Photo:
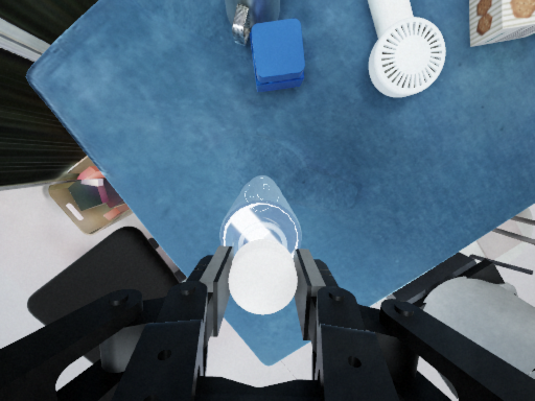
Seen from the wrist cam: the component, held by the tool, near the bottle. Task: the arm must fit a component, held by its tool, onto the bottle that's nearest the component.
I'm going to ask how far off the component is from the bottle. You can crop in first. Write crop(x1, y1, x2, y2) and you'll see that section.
crop(190, 190, 330, 330)
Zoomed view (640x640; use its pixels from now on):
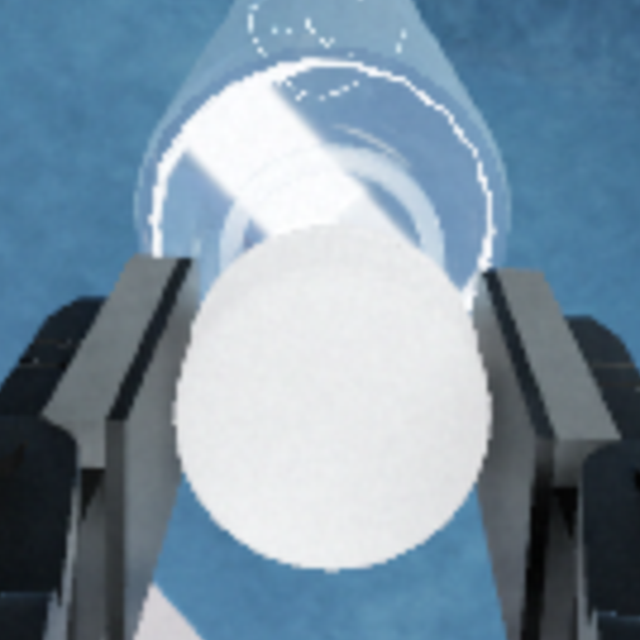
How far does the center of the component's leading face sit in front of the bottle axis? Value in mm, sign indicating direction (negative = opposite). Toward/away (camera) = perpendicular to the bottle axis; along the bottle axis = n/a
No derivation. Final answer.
0.0
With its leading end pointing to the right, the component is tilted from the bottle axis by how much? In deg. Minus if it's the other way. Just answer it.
0.0
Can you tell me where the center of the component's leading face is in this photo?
x=333, y=364
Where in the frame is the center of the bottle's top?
x=331, y=260
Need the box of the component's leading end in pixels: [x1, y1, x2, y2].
[188, 223, 477, 502]
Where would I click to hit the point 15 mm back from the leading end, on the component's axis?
x=332, y=424
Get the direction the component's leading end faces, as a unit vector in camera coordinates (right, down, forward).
[-0.02, -0.10, 1.00]
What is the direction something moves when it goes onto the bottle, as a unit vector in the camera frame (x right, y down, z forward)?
[-0.01, -0.18, 0.98]
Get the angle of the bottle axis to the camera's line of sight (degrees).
21.7°
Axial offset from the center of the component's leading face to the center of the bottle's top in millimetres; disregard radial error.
30.6 mm
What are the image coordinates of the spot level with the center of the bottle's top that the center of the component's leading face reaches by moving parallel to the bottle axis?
x=334, y=260
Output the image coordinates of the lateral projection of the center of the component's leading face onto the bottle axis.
x=330, y=364
